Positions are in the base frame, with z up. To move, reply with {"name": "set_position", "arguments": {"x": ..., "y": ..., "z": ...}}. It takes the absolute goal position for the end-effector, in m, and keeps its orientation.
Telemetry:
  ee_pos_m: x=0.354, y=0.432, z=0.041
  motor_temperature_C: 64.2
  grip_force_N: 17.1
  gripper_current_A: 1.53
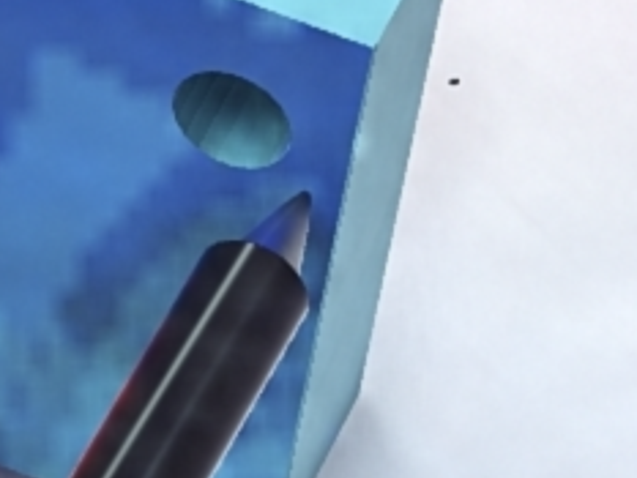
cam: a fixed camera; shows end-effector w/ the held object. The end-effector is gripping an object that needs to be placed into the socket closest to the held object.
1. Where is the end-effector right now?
x=0.354, y=0.432, z=0.041
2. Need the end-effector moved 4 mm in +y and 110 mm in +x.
{"name": "set_position", "arguments": {"x": 0.464, "y": 0.436, "z": 0.041}}
